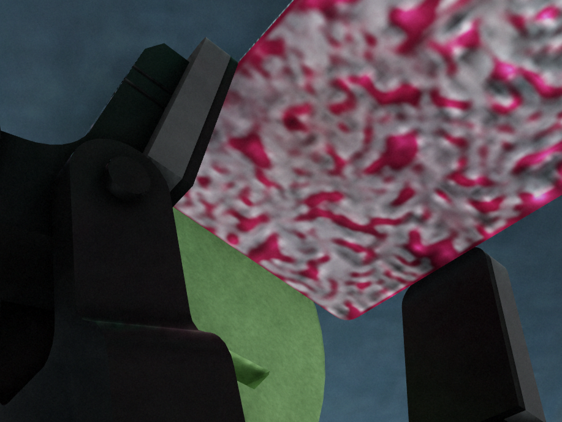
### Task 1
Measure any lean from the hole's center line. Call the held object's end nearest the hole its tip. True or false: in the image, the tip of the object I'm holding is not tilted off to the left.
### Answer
False
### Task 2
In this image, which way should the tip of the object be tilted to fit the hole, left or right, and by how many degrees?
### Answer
Right, 9.2 degrees
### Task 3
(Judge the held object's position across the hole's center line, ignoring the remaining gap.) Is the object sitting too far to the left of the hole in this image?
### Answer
No
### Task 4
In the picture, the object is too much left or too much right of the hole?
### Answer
Too much right
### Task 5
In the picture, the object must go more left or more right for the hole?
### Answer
More left
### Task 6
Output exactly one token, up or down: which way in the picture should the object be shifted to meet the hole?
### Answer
down
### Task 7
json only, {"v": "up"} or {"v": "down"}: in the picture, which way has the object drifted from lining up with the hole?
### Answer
{"v": "up"}
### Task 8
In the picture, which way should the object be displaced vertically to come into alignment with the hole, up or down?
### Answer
Down
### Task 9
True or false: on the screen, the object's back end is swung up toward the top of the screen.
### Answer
True
